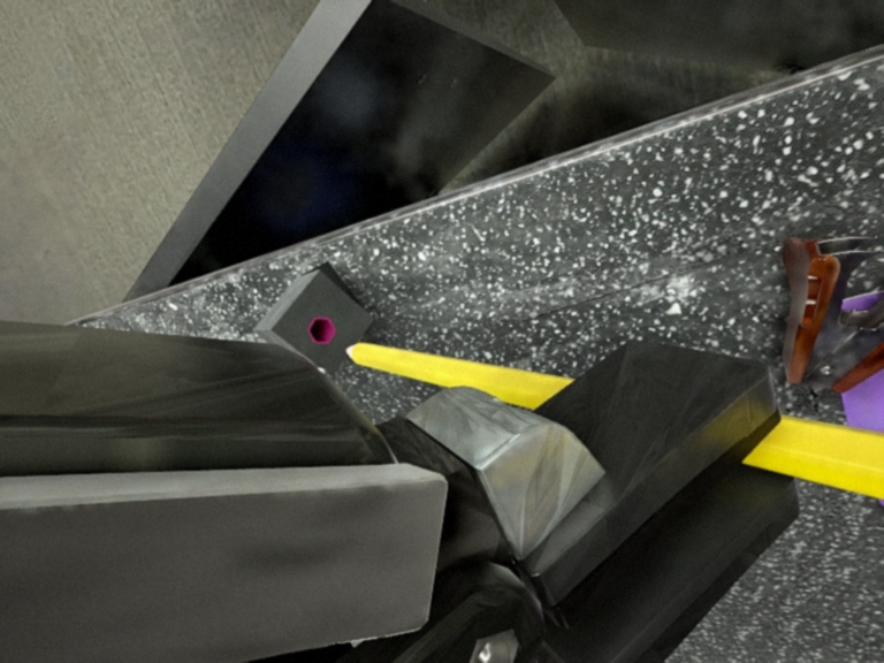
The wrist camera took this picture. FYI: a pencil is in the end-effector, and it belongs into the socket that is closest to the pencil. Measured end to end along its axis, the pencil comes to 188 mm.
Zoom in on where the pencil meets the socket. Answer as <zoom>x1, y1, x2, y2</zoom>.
<zoom>250, 260, 400, 410</zoom>
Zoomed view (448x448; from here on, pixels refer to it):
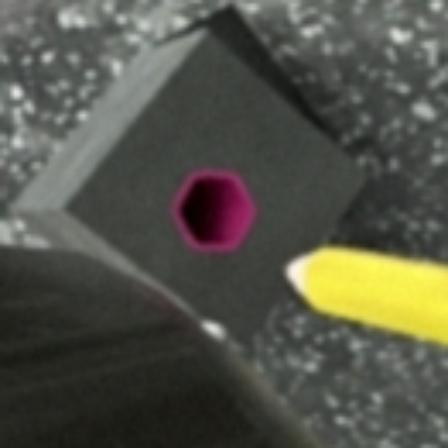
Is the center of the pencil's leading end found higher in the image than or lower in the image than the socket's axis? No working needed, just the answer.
Lower
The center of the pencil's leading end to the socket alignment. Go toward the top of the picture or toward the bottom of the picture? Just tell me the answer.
Up
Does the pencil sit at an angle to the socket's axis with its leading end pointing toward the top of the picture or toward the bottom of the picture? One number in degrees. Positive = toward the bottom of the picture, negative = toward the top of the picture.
-4
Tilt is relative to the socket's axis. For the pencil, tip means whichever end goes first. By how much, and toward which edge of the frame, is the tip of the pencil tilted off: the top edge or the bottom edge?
4° toward the top edge
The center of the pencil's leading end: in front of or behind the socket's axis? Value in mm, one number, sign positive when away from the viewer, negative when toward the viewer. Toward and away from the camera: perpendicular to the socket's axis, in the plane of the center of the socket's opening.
-2
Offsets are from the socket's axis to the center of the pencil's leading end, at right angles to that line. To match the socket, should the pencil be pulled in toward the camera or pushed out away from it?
Pushed out
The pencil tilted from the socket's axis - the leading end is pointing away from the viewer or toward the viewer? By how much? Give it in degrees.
Toward, 2°
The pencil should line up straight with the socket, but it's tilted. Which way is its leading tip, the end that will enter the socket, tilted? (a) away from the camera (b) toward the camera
b
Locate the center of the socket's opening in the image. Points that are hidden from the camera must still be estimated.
[214, 210]
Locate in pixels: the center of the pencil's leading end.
[282, 268]
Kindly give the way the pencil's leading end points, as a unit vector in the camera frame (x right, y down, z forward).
[-0.58, -0.06, 0.81]
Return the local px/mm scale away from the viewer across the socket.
7.5
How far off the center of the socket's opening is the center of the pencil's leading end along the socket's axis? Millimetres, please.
27 mm
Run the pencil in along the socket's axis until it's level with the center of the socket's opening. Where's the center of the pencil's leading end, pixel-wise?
[200, 265]
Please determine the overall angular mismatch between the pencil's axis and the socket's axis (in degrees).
5°
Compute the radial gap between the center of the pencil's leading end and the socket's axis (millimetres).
7 mm
